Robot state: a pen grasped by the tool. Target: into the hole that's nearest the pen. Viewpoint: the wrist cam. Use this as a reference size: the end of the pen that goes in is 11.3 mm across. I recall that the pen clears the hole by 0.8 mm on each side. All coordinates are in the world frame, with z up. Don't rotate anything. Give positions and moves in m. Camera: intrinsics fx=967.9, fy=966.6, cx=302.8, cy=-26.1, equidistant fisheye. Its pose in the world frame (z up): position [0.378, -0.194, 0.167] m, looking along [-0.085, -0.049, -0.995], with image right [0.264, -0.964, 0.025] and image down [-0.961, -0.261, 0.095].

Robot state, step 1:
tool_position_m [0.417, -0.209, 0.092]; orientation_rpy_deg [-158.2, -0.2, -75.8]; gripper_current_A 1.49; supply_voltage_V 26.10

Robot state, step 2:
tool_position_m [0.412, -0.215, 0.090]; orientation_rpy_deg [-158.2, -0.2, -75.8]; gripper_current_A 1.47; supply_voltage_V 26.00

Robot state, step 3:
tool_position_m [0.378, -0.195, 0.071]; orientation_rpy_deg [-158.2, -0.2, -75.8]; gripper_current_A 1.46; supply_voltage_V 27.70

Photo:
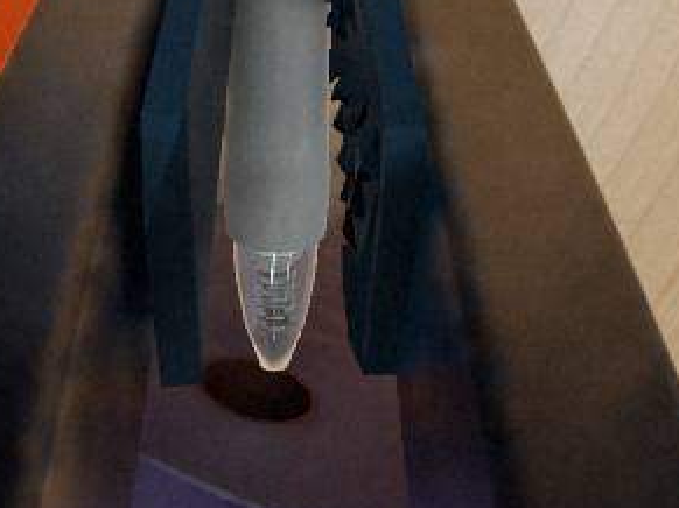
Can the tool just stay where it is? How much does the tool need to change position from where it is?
[0.000, 0.000, 0.000]

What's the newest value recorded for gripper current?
1.46 A

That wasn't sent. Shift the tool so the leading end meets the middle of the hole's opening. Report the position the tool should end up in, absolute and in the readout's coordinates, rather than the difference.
[0.376, -0.193, 0.075]
